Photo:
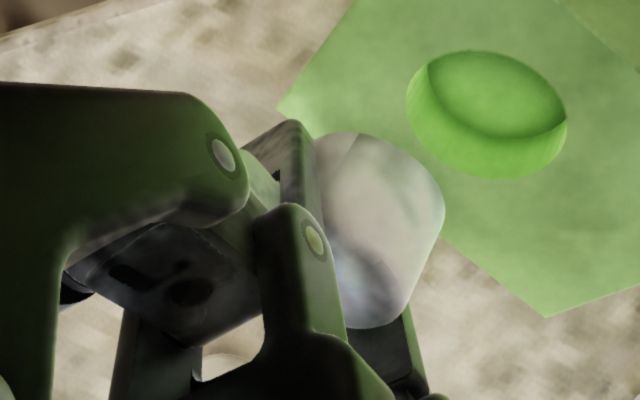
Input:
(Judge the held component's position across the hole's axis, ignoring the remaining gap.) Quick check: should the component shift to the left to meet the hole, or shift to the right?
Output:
It should shift to the right.

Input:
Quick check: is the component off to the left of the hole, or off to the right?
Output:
It's off to the left.

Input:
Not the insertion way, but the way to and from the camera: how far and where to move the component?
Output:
10.4 mm closer to the camera

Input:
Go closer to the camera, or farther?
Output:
Closer.

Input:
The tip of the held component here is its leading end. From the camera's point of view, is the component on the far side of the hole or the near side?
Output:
The far side
